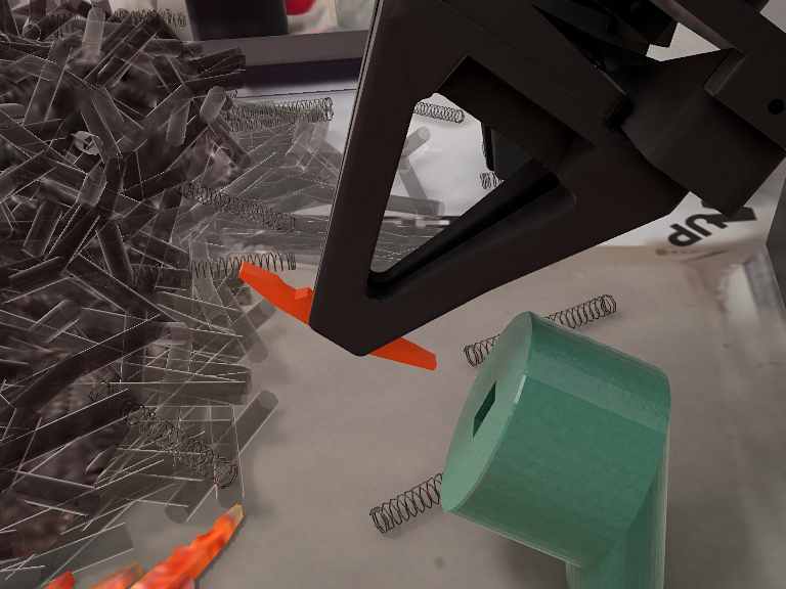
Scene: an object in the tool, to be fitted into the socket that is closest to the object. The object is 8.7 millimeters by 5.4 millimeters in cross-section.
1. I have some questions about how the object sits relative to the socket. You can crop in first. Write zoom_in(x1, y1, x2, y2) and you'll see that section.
zoom_in(370, 280, 580, 490)
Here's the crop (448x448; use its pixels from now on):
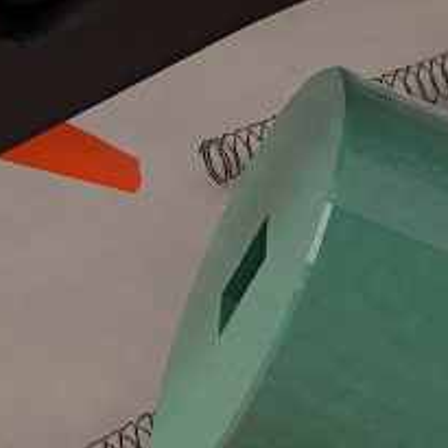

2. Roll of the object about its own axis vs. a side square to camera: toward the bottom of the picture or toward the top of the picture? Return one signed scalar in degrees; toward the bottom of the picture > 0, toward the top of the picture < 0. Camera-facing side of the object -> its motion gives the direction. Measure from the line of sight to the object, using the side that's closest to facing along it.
+22

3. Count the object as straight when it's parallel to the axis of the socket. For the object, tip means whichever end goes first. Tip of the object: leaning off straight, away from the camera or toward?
Away

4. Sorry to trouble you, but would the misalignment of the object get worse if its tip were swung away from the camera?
Yes

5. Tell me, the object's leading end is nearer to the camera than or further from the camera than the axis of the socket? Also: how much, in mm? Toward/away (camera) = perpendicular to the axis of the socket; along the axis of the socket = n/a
1.5 mm further

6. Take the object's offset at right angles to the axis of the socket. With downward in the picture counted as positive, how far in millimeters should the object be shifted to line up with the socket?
+5.2 mm

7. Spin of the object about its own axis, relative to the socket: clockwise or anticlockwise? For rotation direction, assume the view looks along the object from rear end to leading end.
Anticlockwise

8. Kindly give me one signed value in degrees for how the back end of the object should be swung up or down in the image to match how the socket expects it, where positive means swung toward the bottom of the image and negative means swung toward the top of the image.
+4°

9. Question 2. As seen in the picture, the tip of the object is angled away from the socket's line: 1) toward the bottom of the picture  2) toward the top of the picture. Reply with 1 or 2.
1
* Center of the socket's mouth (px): (243, 276)
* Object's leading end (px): (136, 177)
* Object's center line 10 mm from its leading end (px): (53, 136)
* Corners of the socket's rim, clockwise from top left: (268, 213), (265, 257), (217, 340), (221, 294)
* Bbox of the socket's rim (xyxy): [217, 213, 268, 340]
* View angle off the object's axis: 74 deg
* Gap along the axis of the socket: 14.3 mm
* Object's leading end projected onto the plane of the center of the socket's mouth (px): (259, 229)
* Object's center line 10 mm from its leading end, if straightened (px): (49, 140)
